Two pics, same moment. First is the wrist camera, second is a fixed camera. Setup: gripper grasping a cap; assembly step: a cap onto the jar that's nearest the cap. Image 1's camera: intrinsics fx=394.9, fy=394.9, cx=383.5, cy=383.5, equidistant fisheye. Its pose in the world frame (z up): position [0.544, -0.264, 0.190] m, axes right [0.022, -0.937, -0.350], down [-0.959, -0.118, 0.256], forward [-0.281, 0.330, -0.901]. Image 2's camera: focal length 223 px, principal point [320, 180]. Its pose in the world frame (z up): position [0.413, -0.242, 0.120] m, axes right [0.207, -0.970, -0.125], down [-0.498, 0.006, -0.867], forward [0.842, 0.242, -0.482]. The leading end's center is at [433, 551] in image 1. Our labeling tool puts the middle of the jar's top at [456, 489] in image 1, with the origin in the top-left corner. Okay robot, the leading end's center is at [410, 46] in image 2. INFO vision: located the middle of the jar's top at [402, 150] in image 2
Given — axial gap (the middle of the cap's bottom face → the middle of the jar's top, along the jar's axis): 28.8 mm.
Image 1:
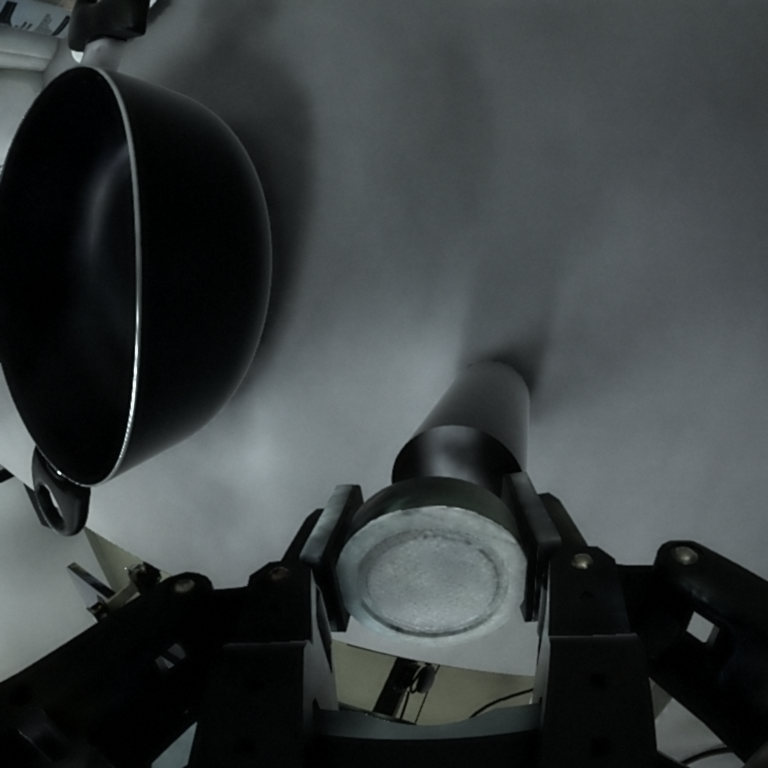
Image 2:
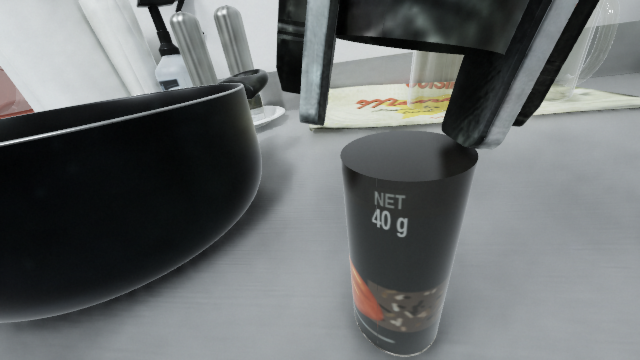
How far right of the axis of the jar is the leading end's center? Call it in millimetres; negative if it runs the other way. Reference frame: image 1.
0.5

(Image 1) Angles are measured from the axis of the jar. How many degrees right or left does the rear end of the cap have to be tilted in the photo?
13° left.

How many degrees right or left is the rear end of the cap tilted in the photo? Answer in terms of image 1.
13° right.

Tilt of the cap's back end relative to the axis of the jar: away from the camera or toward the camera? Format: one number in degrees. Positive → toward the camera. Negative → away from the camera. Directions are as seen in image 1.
5

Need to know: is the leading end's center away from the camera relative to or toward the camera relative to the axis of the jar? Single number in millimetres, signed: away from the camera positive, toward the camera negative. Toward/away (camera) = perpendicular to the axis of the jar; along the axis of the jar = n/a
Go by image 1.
0.4
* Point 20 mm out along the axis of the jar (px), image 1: [440, 528]
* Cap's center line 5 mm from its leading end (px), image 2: [417, 22]
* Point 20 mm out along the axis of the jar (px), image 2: [406, 83]
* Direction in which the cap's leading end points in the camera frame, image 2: [-0.11, 0.86, 0.50]
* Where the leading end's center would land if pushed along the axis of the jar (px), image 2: [404, 150]
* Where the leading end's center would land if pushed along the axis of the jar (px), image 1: [457, 491]
